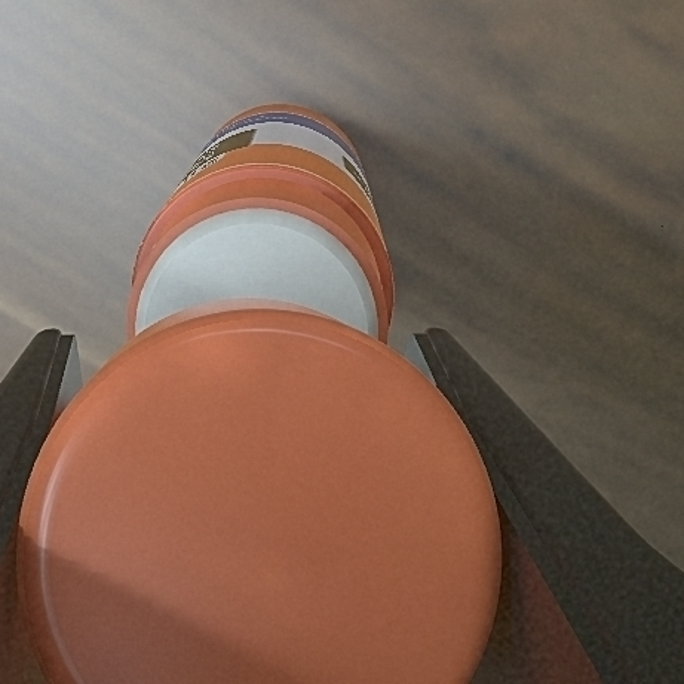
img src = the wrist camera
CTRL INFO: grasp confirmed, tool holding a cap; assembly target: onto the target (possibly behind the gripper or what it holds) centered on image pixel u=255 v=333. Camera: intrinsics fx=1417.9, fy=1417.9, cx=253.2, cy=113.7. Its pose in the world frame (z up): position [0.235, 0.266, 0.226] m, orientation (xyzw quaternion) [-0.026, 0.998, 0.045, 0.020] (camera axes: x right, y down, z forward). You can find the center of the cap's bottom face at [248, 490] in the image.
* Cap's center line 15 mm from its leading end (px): [255, 528]
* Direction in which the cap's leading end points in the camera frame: [-0.03, 0.11, 0.99]
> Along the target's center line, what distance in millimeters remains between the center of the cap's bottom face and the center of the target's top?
Can't tell exactly from nearly end-on: about 28 to 42 mm. A side view would help.
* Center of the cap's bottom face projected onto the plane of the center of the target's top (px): [263, 375]
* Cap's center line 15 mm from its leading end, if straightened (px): [237, 576]
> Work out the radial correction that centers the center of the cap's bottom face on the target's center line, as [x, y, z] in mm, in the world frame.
[0.9, -3.9, 0.0]
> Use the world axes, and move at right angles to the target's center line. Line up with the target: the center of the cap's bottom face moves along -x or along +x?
+x
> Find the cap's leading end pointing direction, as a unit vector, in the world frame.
[0.06, 0.20, -0.98]
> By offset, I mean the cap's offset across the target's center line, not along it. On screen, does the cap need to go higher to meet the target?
Yes
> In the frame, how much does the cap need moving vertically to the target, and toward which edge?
3.9 mm, toward the top edge
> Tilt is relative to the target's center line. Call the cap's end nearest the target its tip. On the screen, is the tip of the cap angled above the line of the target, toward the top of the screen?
No
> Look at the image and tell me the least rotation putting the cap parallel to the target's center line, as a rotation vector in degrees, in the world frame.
[-11, 4, 0]
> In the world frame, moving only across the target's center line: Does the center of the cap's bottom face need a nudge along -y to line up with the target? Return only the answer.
Yes
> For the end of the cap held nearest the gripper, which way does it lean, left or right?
right
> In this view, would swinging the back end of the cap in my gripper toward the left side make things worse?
No
